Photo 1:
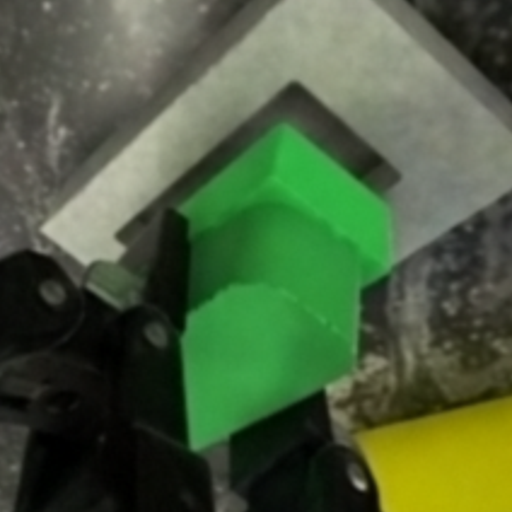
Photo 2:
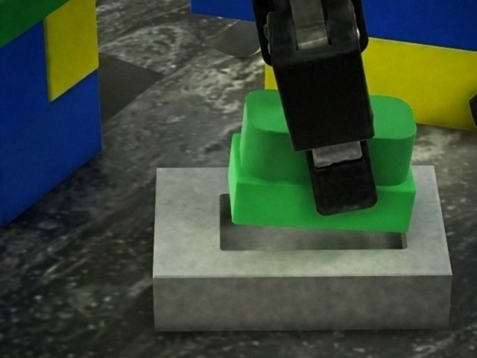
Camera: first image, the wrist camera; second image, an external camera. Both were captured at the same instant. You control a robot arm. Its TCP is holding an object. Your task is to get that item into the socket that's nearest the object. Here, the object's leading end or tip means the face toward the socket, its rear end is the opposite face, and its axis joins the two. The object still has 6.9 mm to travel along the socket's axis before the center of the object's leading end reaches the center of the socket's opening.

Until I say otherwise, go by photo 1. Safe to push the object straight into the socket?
No. Tilt the object's rear end 2.7° to the right and 5.2° toward the viewer, pivoting on its leading end. Turn it 2.3° clockwise, as seen from its rear end. Shift the object 2 mm toward the viewer. Then push it straight in.
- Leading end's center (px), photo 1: [243, 234]
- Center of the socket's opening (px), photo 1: [248, 208]
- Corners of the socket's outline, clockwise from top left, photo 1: [111, 236], [294, 77], [405, 177], [210, 314]
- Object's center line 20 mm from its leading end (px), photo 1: [227, 301]
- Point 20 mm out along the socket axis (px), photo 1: [238, 266]
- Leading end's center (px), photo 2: [317, 203]
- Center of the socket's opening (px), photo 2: [311, 220]
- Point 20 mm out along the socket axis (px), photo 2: [312, 175]
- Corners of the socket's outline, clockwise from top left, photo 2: [219, 193], [399, 192], [407, 249], [219, 250]
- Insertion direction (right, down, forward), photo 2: [0.00, 0.82, 0.58]
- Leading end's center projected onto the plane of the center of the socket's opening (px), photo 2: [316, 218]
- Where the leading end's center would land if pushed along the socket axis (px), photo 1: [246, 216]
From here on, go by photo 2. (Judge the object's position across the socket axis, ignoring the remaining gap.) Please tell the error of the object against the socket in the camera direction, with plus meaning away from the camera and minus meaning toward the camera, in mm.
+1 mm
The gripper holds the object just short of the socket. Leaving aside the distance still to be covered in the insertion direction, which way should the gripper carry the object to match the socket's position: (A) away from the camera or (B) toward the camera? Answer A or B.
B
